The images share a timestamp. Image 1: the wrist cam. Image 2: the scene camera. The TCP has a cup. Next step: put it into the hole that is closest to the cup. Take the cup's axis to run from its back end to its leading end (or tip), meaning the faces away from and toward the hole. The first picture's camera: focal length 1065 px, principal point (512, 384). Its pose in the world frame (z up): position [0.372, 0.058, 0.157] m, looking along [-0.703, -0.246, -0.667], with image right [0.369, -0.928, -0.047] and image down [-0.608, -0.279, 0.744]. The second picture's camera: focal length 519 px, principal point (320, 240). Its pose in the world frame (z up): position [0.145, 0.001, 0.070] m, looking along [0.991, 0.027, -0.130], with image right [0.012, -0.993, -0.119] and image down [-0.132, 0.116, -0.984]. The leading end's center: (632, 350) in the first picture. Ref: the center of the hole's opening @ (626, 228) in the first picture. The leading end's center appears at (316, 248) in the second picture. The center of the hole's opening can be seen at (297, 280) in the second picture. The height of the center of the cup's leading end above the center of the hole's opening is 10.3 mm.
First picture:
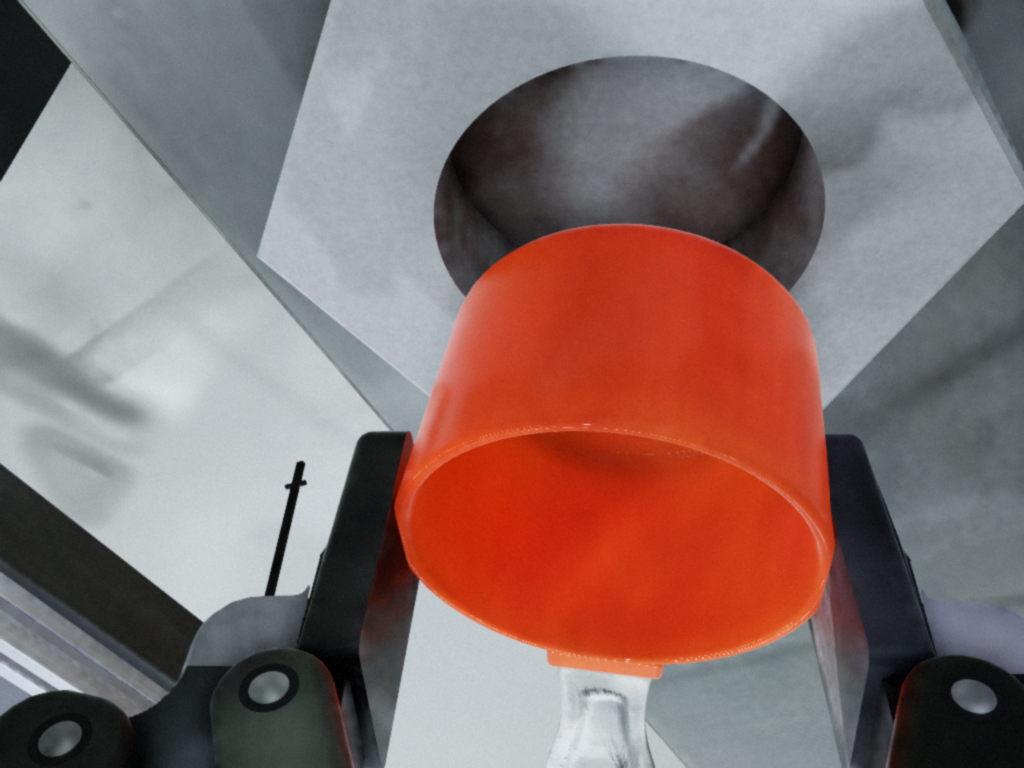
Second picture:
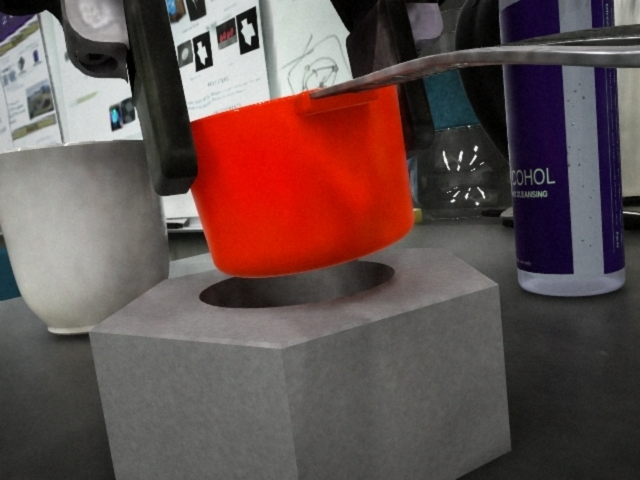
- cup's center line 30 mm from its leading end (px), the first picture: (611, 526)
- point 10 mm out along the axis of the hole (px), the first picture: (628, 277)
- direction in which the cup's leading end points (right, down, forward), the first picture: [0.16, -0.75, 0.64]
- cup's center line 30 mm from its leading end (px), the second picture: (289, 129)
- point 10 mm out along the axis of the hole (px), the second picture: (293, 245)
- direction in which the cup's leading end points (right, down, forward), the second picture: [0.21, 0.96, 0.19]
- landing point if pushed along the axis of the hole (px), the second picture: (320, 287)
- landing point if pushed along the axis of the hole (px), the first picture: (630, 300)
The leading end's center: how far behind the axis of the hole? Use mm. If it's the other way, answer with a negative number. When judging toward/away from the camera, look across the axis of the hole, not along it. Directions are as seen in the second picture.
-12.6
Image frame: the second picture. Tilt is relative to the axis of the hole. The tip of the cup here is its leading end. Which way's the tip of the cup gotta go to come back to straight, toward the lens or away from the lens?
Toward
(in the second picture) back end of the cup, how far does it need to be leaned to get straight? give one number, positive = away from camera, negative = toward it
+3°
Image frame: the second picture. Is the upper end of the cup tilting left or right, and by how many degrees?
Left, 6 degrees
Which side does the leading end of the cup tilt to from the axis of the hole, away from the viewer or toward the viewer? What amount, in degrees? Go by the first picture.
toward, 1 degree
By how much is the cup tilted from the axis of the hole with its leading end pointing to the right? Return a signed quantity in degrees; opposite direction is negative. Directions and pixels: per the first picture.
7
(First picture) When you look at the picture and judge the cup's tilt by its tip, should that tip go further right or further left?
The tip should go further left.
